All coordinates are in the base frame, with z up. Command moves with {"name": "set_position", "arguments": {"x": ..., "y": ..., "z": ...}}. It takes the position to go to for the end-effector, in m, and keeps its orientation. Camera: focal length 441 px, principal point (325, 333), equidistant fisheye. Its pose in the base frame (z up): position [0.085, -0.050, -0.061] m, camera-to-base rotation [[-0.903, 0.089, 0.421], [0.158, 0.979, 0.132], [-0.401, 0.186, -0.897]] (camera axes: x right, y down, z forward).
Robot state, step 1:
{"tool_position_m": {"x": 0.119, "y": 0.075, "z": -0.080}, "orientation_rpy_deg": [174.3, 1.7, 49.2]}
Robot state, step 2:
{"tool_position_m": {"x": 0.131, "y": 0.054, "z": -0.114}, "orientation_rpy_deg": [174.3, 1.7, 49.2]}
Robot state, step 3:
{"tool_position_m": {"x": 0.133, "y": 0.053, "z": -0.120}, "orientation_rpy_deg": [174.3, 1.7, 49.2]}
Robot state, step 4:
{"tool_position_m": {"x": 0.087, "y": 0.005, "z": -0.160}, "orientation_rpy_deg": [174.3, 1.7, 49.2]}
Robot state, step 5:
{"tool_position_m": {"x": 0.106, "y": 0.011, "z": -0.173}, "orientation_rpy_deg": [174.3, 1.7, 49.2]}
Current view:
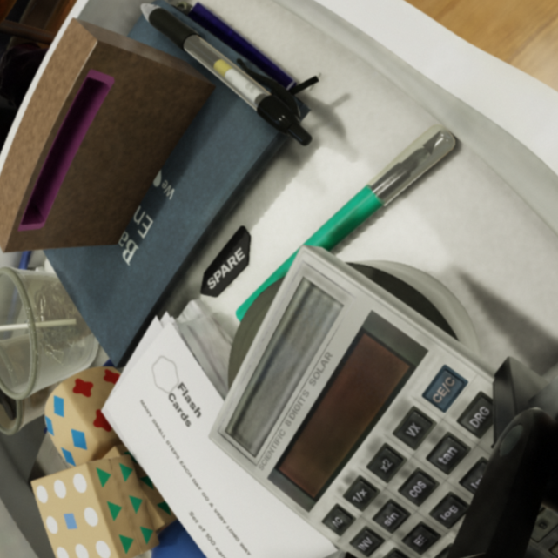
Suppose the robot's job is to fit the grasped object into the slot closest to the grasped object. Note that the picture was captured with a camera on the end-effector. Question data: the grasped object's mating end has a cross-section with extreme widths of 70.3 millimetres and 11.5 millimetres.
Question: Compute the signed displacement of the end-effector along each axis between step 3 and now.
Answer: {"x": -0.027, "y": -0.042, "z": -0.053}

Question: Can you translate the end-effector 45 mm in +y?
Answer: {"name": "set_position", "arguments": {"x": 0.106, "y": 0.056, "z": -0.173}}

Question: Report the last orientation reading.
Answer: [174.3, 1.7, 49.2]

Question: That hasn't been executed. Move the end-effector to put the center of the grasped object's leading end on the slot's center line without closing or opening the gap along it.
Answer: {"name": "set_position", "arguments": {"x": 0.117, "y": 0.019, "z": -0.169}}
